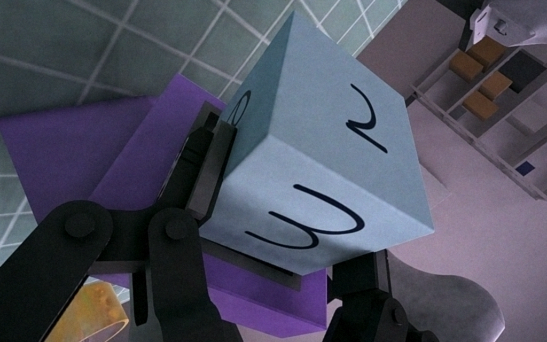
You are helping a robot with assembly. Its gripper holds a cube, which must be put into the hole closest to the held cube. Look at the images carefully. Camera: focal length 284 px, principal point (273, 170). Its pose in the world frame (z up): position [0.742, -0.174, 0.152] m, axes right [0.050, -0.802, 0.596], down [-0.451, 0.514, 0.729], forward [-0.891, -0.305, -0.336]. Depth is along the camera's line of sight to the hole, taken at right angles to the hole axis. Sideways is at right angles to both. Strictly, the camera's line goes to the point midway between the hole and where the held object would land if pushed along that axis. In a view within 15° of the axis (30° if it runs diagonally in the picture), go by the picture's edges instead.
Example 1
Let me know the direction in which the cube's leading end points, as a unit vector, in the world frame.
[-0.86, 0.46, -0.23]
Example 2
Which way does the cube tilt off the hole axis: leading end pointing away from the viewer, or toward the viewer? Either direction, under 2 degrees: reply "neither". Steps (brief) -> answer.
Leading end at (258, 189)
50 mm back along its center line: (322, 137)
If it were straight, that would be at (326, 134)
The difference has a component of 4.4 px toward the viewer
At about 1.19 px/mm, that's 4.4 / 1.19 = 3.7 mm
Its back end leans asin(3.7 / 50) = 4° that way, so its leading end points away from the viewer
Answer: Away
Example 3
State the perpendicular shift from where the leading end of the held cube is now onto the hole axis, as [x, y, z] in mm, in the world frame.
[1.8, 1.3, -3.9]
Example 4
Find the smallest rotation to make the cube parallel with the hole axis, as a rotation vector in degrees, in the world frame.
[1, 0, -4]
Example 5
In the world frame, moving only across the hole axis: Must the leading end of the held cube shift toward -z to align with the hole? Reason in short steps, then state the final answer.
Move toward the bottom of the picture ≈ -4.4 mm, along [-0.31, -0.12, 0.94]
Move away from the viewer ≈ -0.9 mm, along [-0.47, -0.84, -0.26]
z: -4.4 × 0.94 + -0.9 × -0.26 = -3.9 mm
Answer: Yes
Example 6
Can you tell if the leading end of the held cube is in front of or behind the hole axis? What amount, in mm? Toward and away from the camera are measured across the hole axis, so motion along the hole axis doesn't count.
0.9 mm behind
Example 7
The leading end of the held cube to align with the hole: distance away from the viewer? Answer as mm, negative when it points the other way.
-0.9
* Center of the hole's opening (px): (248, 187)
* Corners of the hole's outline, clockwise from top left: (210, 110), (301, 167), (292, 277), (160, 219)
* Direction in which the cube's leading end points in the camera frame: [-0.55, 0.46, 0.70]
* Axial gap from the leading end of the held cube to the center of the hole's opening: 3.7 mm
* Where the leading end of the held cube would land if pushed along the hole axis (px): (254, 192)
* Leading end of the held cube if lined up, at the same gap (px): (252, 184)
